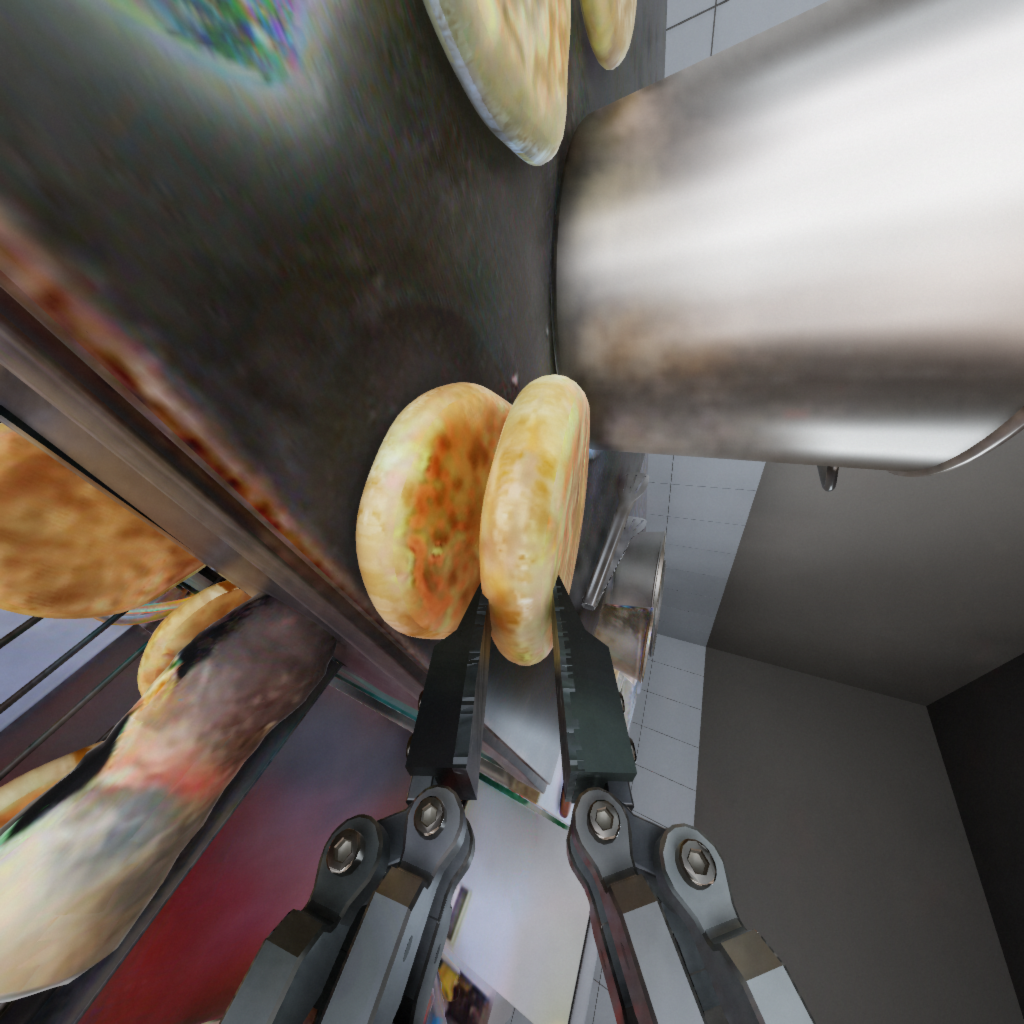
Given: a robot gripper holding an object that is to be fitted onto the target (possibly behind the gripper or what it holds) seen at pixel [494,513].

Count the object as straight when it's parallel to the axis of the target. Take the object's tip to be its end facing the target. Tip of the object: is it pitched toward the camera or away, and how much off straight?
Toward, 12°

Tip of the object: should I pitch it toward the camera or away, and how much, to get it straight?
Away, 12°

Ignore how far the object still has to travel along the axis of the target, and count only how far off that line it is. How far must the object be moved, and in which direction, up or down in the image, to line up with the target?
1.9 mm down

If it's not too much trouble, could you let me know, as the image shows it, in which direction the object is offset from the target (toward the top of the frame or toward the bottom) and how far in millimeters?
Toward the top of the frame, 1.9 mm

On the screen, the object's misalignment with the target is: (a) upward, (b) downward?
(a) upward
